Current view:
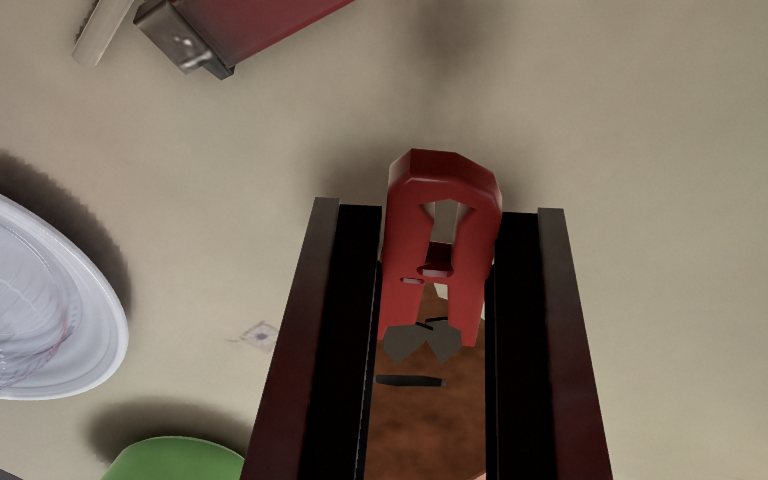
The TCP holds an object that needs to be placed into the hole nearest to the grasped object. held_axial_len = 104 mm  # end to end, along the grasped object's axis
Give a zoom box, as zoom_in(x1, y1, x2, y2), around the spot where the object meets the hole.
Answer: zoom_in(180, 140, 500, 460)
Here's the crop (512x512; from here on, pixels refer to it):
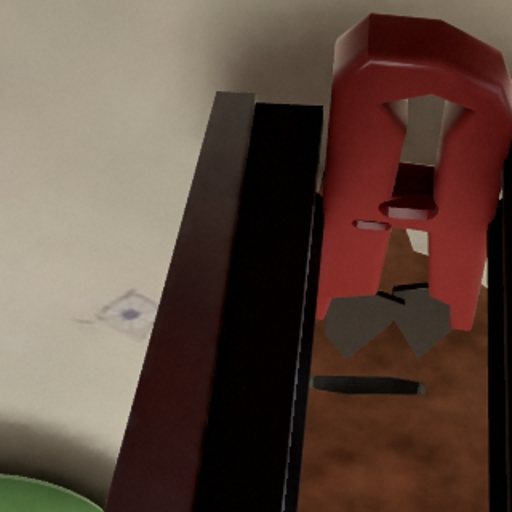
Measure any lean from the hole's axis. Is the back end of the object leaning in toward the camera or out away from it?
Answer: toward
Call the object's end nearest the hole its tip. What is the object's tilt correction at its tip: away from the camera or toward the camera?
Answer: The tip needs 19° toward the camera.
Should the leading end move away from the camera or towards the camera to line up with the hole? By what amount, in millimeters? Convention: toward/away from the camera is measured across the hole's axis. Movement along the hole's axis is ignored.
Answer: Away, 5.4 mm
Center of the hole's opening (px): [366, 385]
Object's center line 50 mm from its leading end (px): [400, 254]
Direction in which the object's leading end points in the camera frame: [-0.01, 0.42, 0.91]
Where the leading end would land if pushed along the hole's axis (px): [372, 412]
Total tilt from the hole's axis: 19°
